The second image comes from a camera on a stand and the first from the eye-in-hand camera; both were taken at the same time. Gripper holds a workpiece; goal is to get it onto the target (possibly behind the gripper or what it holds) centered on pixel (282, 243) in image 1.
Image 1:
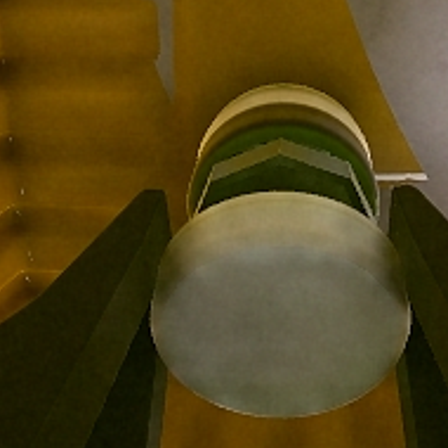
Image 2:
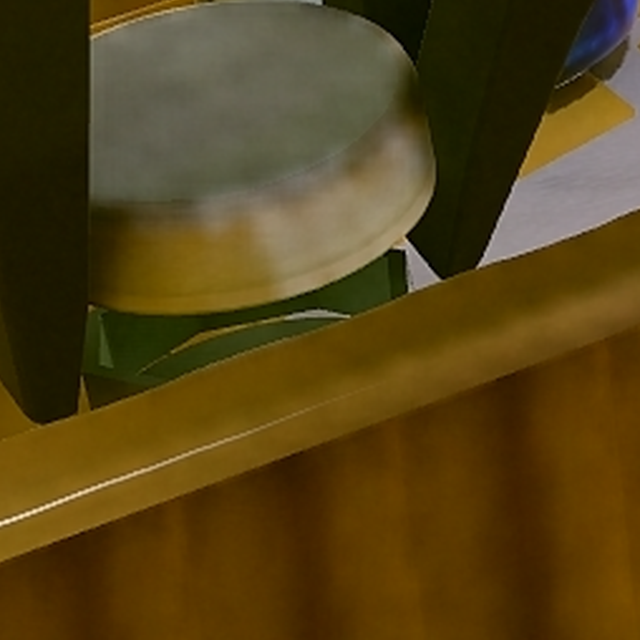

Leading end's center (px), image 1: [280, 291]
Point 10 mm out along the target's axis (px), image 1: [282, 278]
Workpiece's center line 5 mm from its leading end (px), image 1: [280, 316]
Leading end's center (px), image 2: [224, 203]
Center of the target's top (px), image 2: [244, 308]
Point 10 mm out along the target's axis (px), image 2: [216, 190]
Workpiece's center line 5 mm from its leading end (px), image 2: [214, 147]
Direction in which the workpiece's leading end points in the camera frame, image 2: [0.13, 0.84, 0.53]
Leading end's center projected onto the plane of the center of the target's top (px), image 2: [252, 318]
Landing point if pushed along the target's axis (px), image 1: [281, 256]
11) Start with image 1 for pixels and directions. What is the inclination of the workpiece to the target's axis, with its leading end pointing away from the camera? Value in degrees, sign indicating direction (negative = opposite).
-8.6
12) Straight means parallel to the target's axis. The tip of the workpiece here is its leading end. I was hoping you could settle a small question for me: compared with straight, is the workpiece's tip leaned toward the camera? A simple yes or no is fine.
Yes
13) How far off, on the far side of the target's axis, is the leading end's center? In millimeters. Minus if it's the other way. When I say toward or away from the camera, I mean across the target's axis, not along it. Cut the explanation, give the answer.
2
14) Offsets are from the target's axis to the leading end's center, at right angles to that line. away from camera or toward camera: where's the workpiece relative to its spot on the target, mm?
away from camera, 2 mm
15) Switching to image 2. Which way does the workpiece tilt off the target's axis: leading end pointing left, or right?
Left
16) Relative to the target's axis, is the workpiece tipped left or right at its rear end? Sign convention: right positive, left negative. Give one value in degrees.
2.7
